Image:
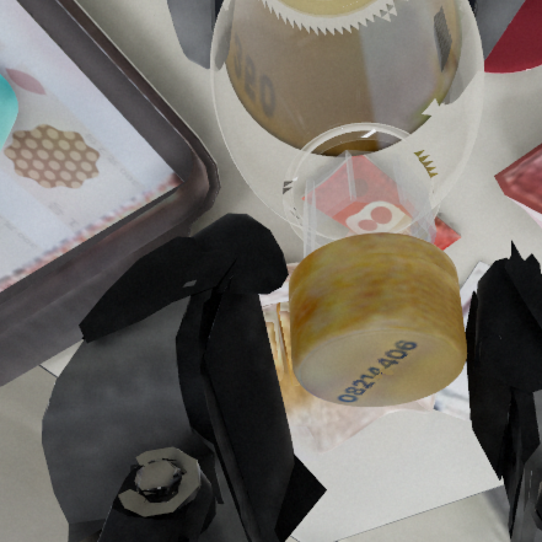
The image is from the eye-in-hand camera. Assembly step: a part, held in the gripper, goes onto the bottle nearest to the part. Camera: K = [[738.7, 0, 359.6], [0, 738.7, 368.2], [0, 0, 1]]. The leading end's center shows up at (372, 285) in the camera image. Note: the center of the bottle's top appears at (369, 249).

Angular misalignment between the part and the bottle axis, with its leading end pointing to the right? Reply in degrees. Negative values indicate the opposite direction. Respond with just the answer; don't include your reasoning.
1
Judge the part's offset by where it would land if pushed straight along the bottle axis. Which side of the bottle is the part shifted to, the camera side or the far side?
The far side, 3.1 mm.
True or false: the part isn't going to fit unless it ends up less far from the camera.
True
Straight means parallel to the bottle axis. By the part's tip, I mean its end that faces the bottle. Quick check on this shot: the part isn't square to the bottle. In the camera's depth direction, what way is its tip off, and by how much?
Toward the camera, 13°
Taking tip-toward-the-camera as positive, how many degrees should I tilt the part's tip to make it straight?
-13 degrees
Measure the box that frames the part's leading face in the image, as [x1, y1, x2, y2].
[288, 230, 457, 330]
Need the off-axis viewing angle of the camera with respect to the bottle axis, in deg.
39 degrees
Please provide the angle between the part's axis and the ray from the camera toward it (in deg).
55 degrees
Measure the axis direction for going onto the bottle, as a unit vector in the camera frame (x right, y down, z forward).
[-0.06, -0.74, 0.67]
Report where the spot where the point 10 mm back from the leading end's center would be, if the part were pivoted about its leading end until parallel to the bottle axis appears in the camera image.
(377, 325)
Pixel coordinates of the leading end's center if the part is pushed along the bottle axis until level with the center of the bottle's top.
(370, 263)
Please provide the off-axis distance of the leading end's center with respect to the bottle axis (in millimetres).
3.1 mm
